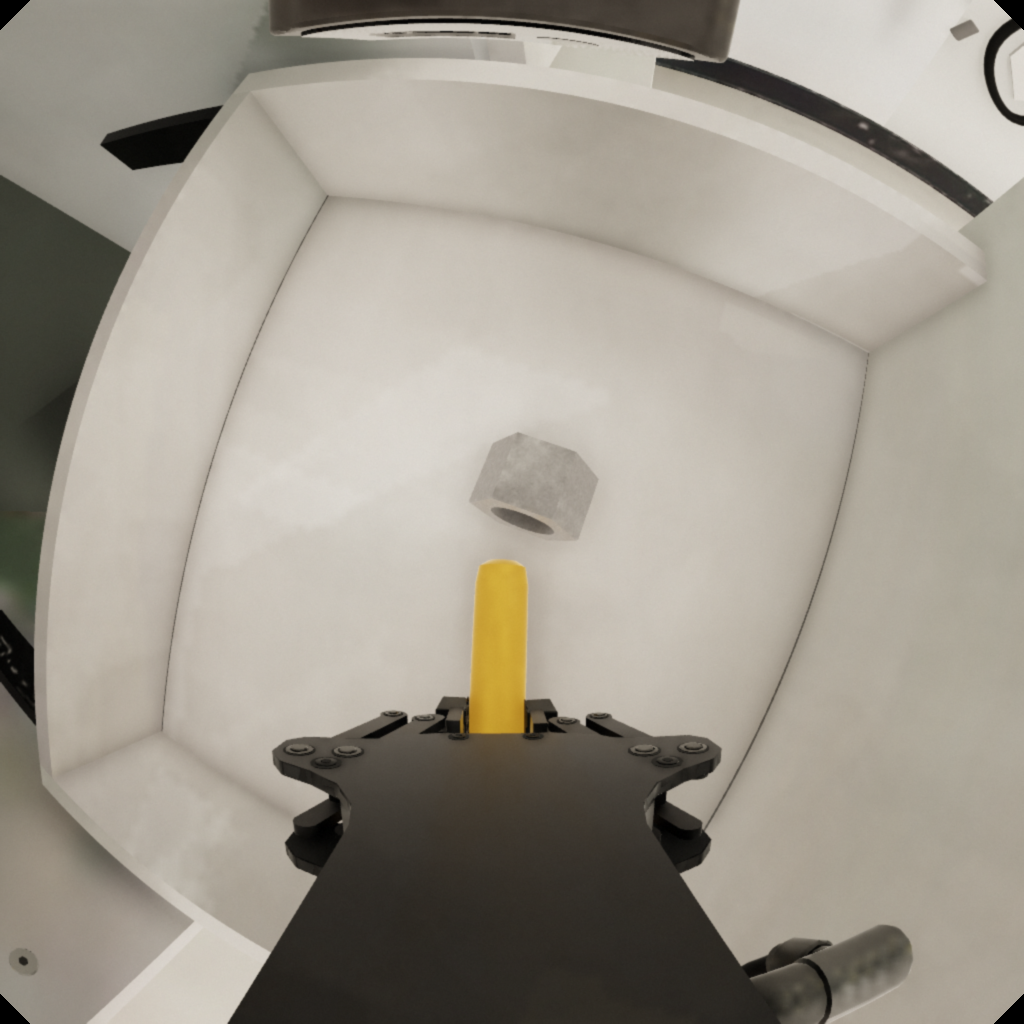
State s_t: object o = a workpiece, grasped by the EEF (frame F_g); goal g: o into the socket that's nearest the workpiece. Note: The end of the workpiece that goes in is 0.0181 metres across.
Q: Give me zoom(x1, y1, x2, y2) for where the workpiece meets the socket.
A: zoom(260, 450, 610, 800)
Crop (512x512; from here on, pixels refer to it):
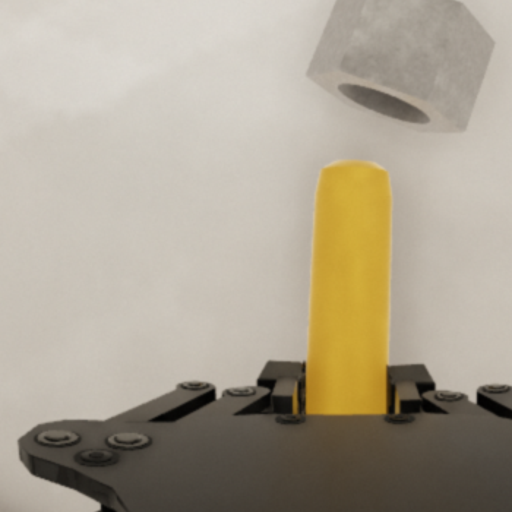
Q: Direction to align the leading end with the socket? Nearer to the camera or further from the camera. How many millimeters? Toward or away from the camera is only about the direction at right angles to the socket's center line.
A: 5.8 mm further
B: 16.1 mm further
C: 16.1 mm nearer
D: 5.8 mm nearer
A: D
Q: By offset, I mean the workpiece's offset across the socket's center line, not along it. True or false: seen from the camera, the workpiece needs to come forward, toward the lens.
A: True
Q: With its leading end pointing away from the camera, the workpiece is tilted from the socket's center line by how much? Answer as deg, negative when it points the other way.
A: 1
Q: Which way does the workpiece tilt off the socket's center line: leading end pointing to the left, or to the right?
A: Left
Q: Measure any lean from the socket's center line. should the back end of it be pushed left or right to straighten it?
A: left
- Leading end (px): [354, 162]
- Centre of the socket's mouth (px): [383, 104]
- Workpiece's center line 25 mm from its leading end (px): [350, 270]
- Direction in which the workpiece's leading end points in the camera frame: [0.03, -0.97, 0.24]
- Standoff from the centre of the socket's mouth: 14.2 mm
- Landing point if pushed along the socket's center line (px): [376, 107]
